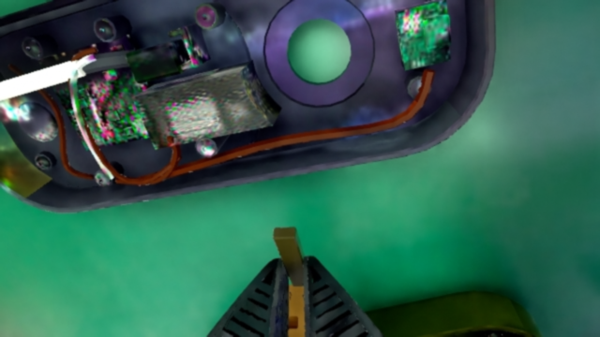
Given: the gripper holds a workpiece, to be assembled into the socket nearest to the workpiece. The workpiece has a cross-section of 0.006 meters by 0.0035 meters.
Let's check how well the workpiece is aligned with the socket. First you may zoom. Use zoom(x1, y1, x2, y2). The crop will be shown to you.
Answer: zoom(240, 207, 370, 337)
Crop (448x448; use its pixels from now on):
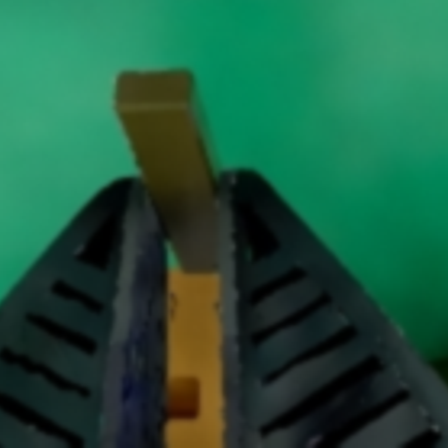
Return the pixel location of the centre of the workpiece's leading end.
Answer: [213, 257]
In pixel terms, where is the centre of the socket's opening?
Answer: [167, 397]
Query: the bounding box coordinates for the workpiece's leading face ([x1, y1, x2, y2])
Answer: [180, 238, 245, 276]
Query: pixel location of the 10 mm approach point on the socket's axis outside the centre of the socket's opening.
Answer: [152, 376]
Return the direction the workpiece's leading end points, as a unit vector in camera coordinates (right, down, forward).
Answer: [0.16, 0.65, 0.74]
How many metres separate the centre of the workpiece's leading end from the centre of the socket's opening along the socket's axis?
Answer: Can't tell exactly from nearly end-on: roughly 0.010 to 0.026 m. A side view would settle it.
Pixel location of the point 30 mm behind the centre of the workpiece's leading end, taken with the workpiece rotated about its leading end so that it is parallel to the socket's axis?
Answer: [165, 133]
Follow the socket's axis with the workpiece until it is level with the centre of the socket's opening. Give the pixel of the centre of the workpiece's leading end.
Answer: [238, 322]
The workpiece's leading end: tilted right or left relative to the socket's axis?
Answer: Right
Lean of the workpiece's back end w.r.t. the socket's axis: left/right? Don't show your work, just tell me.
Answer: Left
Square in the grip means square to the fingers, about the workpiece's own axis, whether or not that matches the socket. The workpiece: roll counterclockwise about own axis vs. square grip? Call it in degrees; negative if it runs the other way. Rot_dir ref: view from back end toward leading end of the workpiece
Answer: -3
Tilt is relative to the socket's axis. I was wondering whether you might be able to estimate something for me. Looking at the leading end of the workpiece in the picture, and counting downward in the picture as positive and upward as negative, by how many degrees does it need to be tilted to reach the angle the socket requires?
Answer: -7°
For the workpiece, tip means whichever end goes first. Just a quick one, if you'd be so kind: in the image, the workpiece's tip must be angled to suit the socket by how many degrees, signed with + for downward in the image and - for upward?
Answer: -7°
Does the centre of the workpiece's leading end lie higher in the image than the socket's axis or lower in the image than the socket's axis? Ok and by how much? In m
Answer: Higher, 0.007 m
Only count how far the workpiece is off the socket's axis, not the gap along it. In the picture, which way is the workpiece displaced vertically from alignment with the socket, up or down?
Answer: Up
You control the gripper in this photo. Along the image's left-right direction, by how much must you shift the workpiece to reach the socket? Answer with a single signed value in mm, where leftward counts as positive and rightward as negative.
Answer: +8 mm
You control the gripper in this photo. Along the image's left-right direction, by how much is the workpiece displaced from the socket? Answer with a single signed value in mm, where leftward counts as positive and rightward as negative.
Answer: -8 mm
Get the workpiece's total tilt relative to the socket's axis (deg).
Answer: 8°
